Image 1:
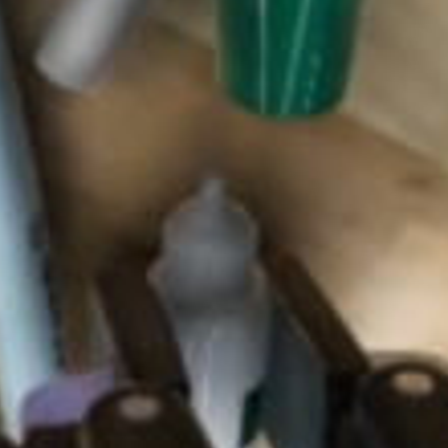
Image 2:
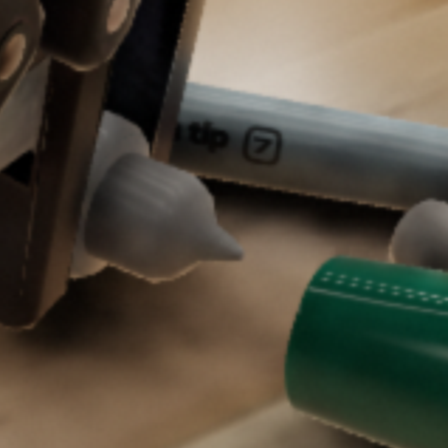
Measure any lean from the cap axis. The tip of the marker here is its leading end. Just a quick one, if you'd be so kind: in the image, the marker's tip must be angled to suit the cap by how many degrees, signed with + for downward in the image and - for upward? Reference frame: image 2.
-6.9°

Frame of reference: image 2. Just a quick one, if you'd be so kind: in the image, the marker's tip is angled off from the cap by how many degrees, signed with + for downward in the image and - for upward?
+6.9°

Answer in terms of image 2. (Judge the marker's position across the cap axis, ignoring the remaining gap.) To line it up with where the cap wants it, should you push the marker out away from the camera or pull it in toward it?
Pull in

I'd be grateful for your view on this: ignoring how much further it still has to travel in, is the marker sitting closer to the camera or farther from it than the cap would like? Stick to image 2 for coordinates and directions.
farther

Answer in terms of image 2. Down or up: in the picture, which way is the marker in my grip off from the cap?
up

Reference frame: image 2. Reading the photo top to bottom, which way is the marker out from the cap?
Toward the top

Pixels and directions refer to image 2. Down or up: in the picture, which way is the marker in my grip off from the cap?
up

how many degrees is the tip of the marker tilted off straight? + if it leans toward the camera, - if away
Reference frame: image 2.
-3.5°

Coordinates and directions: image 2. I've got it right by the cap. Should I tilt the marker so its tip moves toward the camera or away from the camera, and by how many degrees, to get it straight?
Tip toward the camera, 3.5°
